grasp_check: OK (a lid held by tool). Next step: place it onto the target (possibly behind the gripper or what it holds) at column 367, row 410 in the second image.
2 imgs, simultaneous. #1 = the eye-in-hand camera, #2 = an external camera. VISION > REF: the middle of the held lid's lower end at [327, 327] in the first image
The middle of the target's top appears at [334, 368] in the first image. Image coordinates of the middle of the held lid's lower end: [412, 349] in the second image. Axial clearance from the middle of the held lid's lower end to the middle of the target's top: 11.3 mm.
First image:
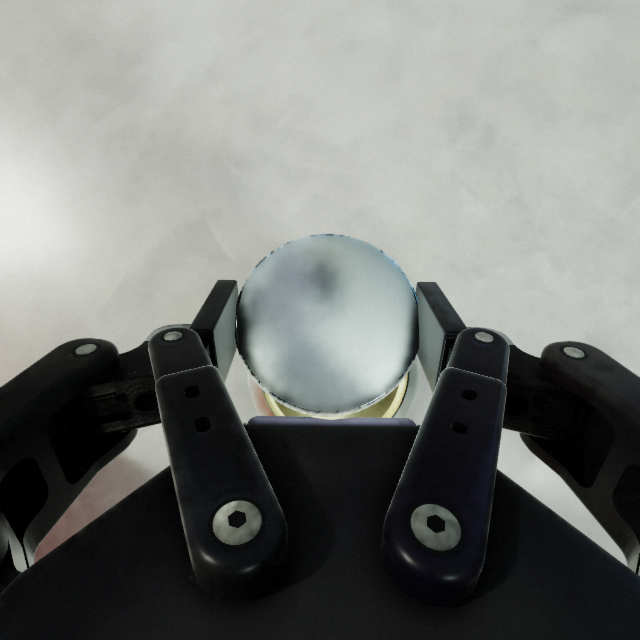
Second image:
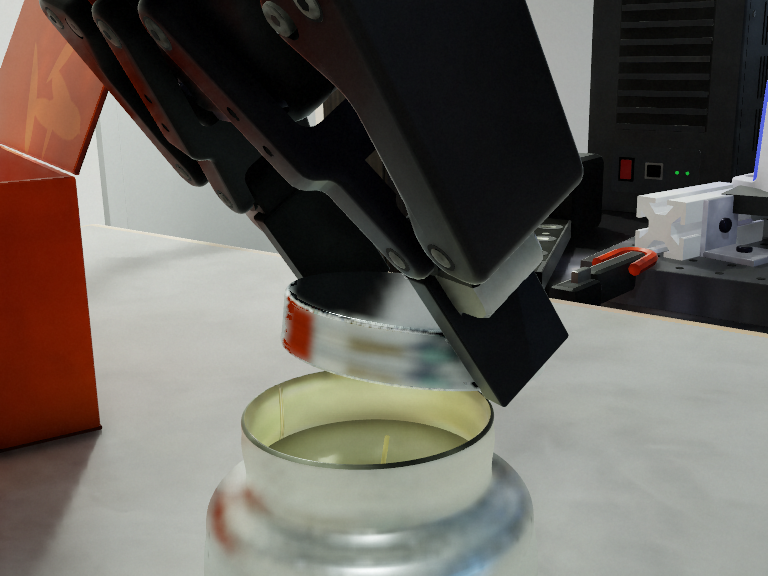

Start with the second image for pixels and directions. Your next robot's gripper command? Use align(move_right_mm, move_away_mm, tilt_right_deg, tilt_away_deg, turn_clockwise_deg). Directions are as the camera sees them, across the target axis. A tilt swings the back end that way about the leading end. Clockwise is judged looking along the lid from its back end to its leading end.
align(-10.9, -10.5, -7, -4, 0)
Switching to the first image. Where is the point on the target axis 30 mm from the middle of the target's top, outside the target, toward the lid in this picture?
[335, 368]
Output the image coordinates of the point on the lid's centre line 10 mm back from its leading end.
[327, 320]
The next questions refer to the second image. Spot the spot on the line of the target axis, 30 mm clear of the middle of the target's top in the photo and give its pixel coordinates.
[364, 286]
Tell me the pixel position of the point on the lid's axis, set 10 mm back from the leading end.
[416, 309]
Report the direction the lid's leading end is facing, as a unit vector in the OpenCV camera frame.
[-0.10, 0.98, 0.20]
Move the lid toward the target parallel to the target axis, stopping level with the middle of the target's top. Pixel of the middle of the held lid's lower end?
[412, 392]
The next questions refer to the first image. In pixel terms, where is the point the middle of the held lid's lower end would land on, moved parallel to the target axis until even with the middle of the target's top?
[327, 330]
